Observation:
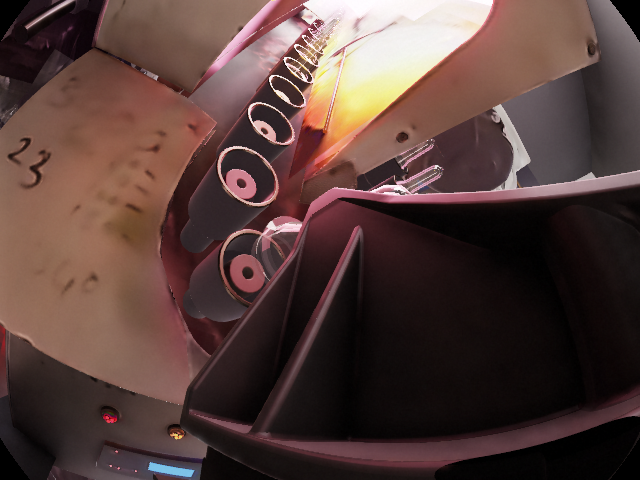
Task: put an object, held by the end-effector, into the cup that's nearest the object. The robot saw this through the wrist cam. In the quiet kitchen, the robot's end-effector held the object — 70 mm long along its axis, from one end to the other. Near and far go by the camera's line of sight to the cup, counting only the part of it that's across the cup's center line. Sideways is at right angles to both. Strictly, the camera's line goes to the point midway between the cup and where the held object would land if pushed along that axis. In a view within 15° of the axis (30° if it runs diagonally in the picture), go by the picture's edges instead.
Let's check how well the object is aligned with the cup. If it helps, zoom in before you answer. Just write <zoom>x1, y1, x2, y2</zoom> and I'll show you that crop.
<zoom>210, 190, 360, 340</zoom>
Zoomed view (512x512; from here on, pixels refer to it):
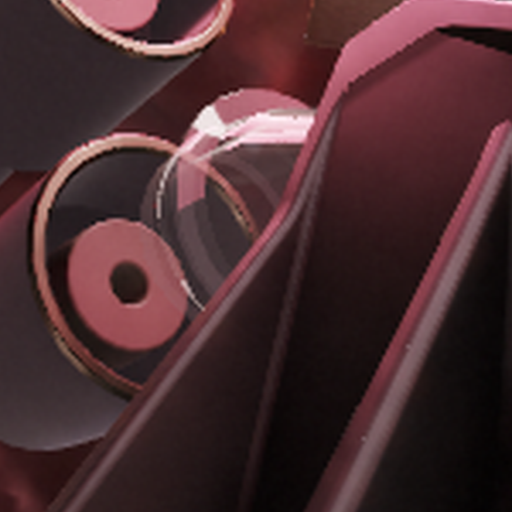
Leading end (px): [221, 238]
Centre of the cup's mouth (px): [161, 265]
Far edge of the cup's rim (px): [242, 219]
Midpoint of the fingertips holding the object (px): [445, 67]
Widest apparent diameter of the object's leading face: 191 px
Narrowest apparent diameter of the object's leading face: 148 px
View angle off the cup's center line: 36 deg
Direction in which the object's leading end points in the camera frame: [-0.70, 0.30, 0.65]
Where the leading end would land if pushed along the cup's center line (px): [190, 256]
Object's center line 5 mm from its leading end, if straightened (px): [243, 226]
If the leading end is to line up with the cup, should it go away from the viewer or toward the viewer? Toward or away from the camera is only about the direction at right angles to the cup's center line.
Toward
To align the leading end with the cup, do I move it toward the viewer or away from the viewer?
Toward
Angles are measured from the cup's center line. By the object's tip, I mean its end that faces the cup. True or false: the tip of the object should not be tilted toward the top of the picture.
True
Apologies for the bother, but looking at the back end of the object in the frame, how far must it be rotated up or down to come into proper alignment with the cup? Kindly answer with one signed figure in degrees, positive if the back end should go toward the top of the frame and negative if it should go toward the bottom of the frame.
+4°
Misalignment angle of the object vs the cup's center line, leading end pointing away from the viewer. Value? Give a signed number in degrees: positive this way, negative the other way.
2
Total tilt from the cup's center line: 4 deg
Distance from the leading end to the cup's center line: 5.2 mm
